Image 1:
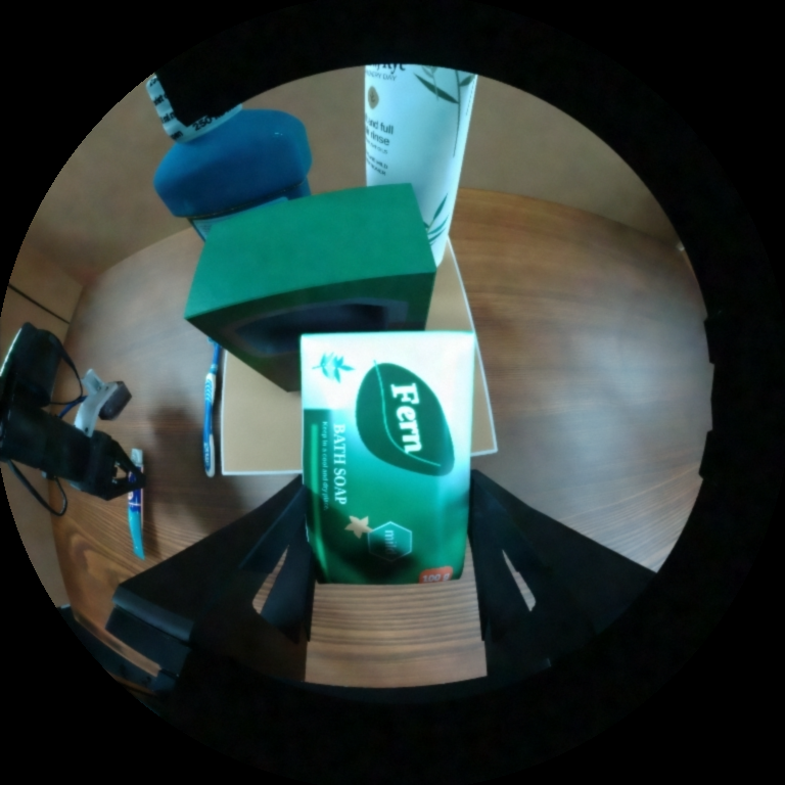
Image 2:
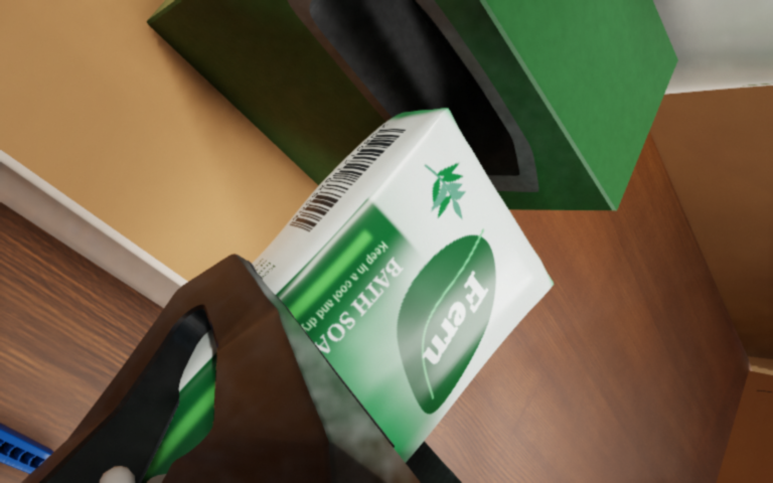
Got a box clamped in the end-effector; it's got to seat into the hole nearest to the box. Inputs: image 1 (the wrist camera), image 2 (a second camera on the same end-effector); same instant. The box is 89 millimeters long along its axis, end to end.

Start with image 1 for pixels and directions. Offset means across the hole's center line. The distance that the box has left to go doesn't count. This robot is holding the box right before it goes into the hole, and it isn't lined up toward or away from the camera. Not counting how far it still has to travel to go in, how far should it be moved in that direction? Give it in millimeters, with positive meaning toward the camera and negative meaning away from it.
-5.7 mm
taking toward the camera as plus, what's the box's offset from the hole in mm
+5.7 mm
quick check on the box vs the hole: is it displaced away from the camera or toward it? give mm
toward the camera, 5.7 mm
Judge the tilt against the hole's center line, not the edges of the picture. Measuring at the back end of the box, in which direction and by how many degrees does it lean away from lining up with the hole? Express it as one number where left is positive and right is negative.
+5°
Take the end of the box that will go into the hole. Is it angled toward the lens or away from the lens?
Toward the lens
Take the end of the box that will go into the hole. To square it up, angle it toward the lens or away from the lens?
Away from the lens
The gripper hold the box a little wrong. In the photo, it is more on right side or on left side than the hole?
Right side
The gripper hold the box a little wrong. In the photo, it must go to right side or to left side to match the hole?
Left side
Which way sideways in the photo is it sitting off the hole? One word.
right
